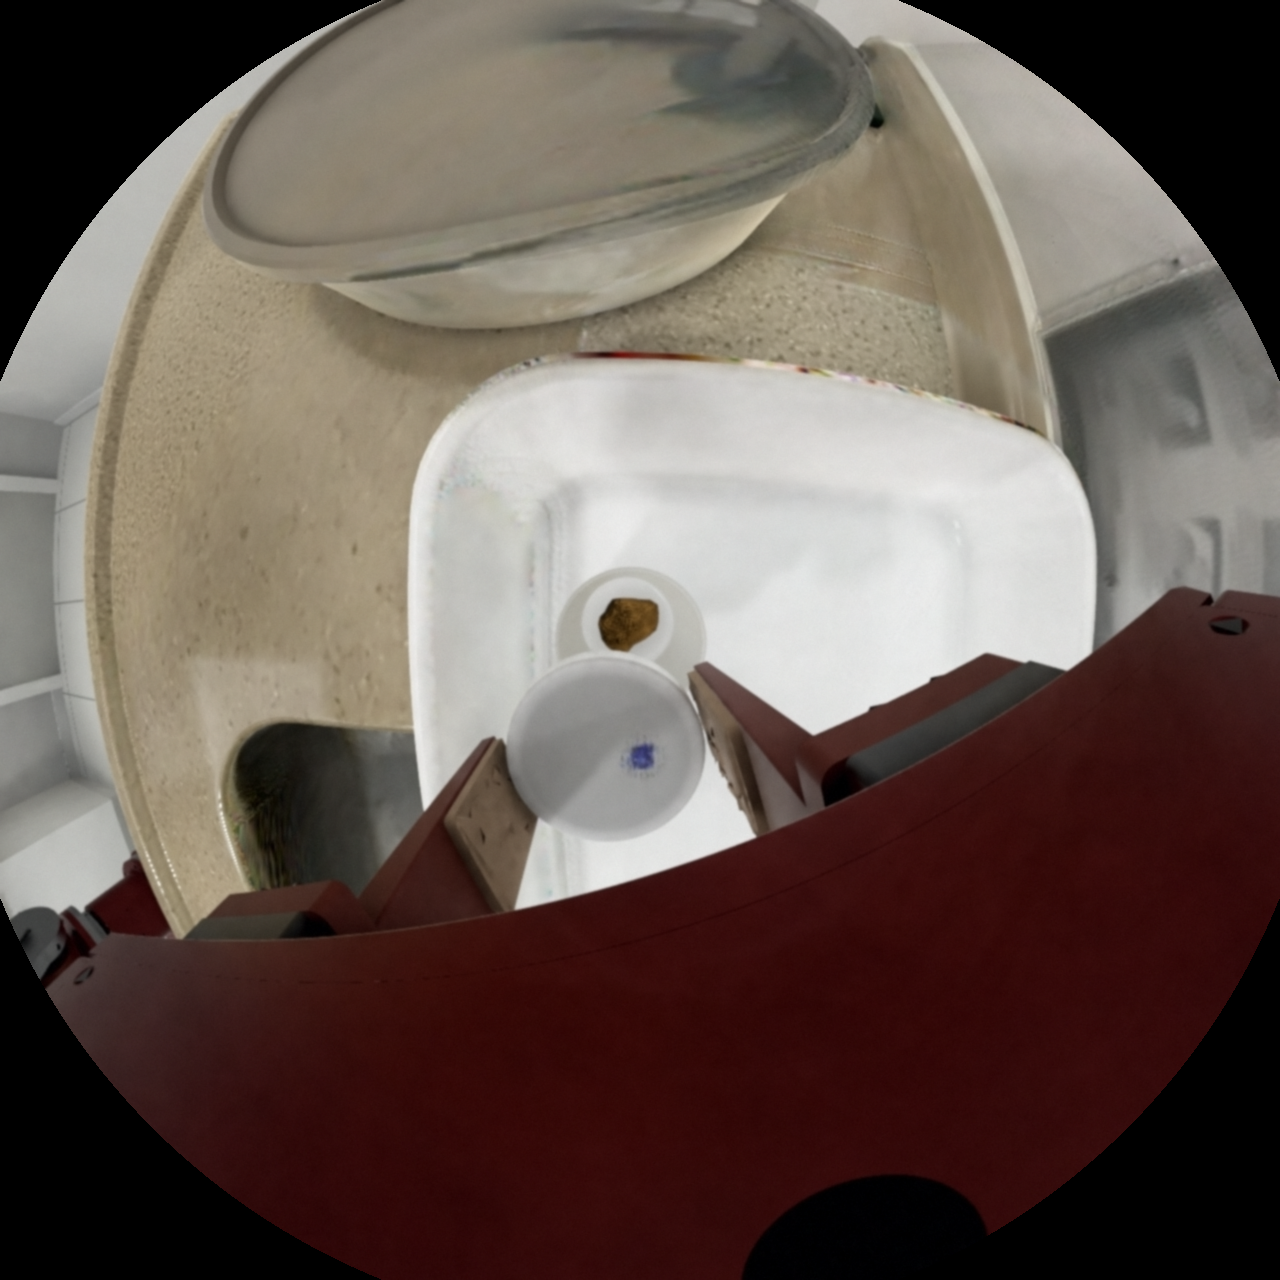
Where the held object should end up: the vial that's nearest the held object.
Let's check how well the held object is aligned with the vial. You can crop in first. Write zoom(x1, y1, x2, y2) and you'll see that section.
zoom(410, 480, 860, 930)
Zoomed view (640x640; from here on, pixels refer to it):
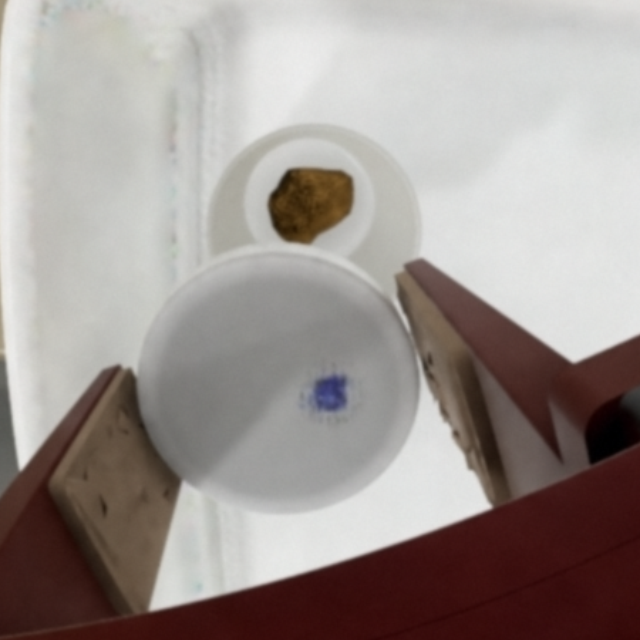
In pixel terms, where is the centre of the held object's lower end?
[279, 374]
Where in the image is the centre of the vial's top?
[314, 233]
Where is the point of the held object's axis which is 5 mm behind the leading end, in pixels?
[278, 385]
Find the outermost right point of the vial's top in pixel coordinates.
[423, 232]
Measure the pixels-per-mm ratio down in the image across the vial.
5.5
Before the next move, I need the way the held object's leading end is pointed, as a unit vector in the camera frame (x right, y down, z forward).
[-0.05, -0.13, 0.99]
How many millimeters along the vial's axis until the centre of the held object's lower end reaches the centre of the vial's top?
Unclear from nearly end-on: about 8 to 21 mm. A side view would settle it.
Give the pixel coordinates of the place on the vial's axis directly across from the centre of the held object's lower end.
[317, 250]
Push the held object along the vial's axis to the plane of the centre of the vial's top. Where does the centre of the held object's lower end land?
[281, 342]
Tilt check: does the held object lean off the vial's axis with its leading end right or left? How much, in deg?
0 deg
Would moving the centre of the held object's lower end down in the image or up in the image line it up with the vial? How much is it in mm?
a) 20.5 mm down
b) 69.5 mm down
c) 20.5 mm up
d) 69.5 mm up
c
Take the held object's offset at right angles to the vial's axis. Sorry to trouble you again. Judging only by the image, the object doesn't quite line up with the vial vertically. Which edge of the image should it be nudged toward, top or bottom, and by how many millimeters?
Top, 20.5 mm
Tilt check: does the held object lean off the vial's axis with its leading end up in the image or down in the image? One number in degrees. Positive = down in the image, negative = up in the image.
0
